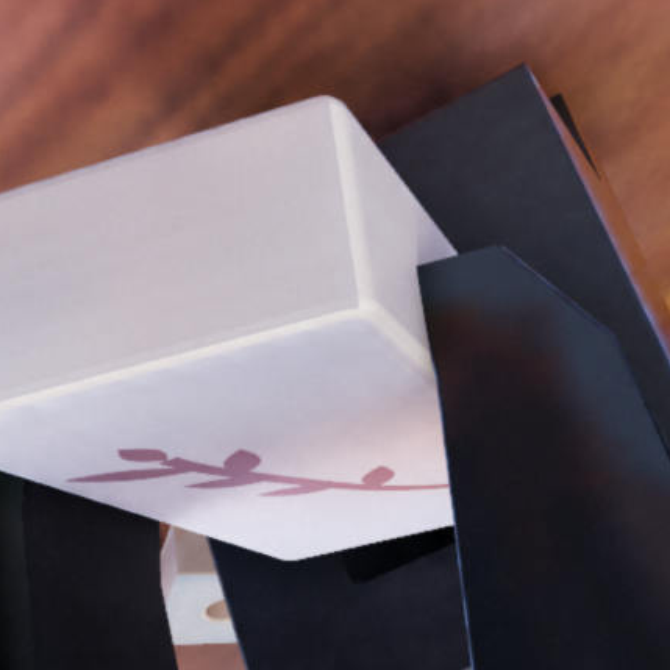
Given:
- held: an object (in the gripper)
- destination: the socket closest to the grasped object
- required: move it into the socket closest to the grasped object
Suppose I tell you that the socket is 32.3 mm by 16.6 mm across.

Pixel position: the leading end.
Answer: (414, 462)
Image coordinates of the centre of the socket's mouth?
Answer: (456, 457)
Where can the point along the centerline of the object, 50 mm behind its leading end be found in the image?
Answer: (190, 314)
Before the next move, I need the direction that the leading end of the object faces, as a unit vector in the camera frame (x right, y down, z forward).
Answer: [0.29, 0.37, 0.88]
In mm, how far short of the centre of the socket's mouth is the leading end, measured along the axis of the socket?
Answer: 9.8 mm
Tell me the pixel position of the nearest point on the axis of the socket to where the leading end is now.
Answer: (427, 447)
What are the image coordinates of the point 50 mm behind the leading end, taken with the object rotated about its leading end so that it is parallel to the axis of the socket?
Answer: (156, 390)
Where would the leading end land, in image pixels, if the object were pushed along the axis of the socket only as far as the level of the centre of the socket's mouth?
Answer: (444, 471)
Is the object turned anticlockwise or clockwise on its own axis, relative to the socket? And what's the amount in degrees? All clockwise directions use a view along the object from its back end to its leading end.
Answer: clockwise, 11 deg
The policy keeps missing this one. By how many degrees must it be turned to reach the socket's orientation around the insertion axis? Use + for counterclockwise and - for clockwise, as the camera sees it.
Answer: 11°
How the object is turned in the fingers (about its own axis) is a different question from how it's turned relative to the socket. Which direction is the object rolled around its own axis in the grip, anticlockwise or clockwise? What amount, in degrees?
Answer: 0 deg
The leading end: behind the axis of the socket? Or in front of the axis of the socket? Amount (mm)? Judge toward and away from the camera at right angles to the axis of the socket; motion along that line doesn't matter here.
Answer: behind, 0.9 mm
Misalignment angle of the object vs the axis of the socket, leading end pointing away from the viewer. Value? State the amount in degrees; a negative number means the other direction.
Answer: +1
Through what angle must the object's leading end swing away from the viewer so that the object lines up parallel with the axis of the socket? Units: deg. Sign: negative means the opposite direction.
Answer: -1
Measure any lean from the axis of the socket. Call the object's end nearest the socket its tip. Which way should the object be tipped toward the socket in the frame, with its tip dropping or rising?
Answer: rising
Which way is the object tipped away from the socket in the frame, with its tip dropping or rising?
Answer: dropping
